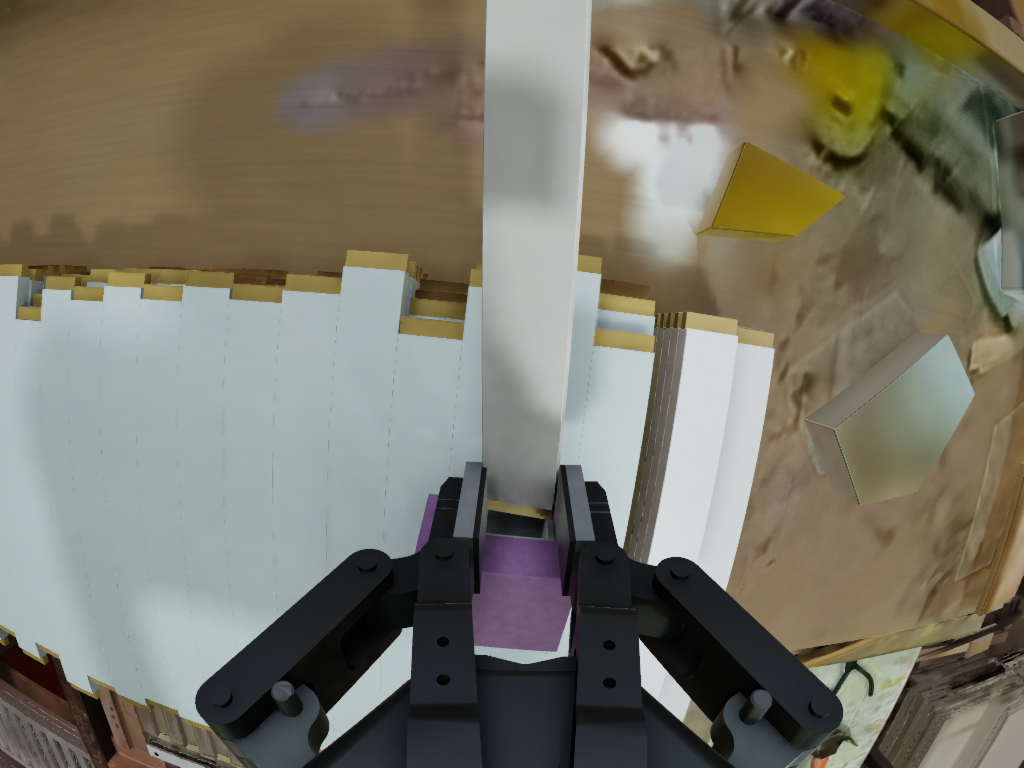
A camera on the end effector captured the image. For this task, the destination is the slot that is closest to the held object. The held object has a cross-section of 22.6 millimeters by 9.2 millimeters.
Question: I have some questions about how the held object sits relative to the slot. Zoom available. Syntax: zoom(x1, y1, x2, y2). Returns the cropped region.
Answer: zoom(370, 300, 690, 620)
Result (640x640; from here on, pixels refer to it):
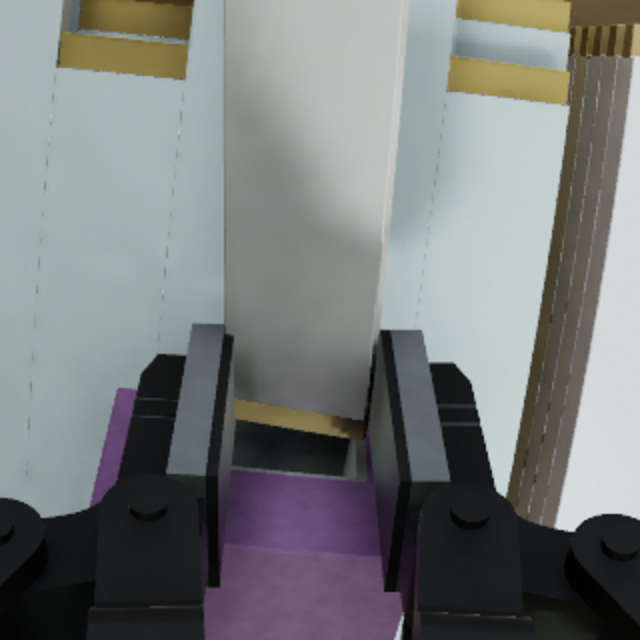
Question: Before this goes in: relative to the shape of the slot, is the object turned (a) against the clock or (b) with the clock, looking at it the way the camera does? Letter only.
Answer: b
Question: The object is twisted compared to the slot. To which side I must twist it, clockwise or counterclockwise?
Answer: Counterclockwise
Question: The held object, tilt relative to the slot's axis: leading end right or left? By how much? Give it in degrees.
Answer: 5° right
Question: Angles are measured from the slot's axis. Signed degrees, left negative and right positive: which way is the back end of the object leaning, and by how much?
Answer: -5°
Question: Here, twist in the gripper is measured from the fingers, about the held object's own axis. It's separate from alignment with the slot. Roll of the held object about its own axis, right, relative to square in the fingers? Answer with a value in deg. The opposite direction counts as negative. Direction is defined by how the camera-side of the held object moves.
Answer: -12
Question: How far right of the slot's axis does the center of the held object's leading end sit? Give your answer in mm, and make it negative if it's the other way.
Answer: +3
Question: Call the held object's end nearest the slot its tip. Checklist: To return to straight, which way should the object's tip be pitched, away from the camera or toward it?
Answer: The tip should be pitched 3° toward the camera.
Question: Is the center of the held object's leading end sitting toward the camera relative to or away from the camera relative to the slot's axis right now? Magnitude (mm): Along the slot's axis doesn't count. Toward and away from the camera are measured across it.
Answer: 0 mm
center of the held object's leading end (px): [299, 420]
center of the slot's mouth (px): [278, 444]
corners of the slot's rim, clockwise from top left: [203, 411], [354, 427], [357, 477], [197, 462]
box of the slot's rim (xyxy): [197, 411, 357, 477]
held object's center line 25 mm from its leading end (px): [304, 300]
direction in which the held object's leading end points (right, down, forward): [-0.03, 0.87, 0.50]
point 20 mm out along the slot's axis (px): [292, 351]
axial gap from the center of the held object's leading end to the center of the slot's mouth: 6 mm
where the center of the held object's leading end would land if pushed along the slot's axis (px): [294, 447]
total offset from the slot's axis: 3 mm
